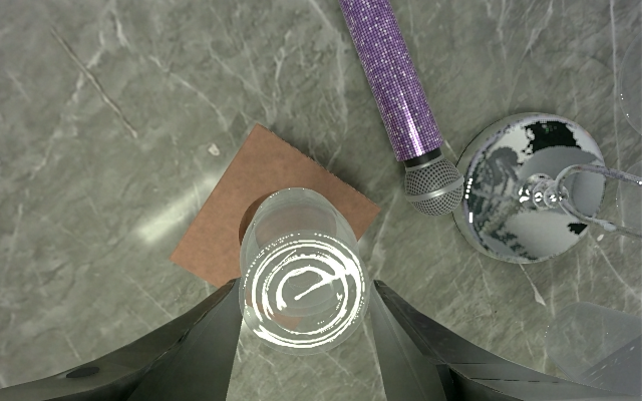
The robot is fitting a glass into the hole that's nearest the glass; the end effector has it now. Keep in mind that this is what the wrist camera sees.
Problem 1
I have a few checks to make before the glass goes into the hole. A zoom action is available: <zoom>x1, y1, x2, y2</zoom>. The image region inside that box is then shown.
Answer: <zoom>130, 100, 380, 350</zoom>
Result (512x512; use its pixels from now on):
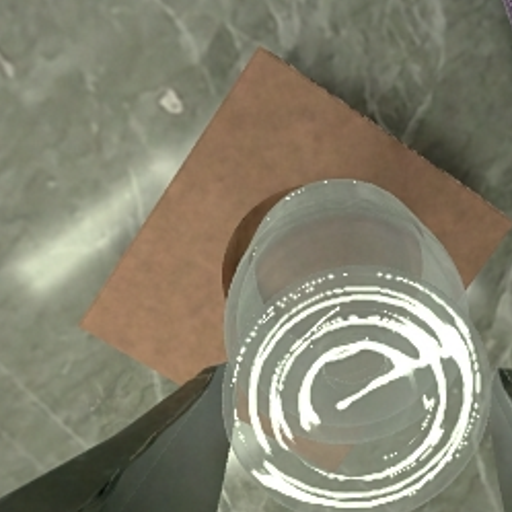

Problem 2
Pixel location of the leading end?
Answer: [340, 267]

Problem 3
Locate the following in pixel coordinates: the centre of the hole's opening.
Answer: [318, 277]

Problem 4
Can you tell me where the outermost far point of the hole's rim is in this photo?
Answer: [312, 366]

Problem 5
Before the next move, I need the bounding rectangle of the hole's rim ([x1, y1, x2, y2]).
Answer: [222, 184, 411, 366]

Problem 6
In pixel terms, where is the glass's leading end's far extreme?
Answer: [334, 353]

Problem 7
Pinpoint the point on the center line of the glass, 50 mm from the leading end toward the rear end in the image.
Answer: [346, 306]

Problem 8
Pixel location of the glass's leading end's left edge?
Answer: [248, 263]

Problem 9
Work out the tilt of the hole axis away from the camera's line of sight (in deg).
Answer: 17°

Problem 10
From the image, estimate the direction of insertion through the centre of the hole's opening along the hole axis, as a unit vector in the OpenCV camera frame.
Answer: [-0.08, -0.18, 0.98]

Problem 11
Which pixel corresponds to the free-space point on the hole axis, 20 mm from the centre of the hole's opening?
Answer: [316, 294]

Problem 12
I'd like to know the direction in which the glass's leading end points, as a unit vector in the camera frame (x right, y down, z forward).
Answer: [-0.11, -0.14, 0.98]

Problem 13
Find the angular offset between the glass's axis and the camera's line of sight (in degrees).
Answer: 14°

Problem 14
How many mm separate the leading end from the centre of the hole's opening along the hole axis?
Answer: Unclear at this size: probably 0 to 16 mm. A closer look would settle it.

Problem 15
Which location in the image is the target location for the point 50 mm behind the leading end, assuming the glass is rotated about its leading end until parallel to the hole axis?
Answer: [340, 312]

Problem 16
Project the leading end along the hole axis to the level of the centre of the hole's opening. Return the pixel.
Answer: [340, 266]

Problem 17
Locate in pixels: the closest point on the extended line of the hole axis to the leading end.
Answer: [317, 278]

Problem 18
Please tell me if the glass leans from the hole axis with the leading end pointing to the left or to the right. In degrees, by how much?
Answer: left, 2°

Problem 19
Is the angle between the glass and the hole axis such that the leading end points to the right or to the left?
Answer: left

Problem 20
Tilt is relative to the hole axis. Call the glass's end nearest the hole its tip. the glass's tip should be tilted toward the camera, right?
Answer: yes

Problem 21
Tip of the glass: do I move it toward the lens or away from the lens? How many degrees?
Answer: Toward the lens, 2°

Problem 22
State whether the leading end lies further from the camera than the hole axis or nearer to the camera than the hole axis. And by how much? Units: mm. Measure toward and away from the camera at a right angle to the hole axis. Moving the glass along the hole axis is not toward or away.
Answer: nearer, 4.8 mm
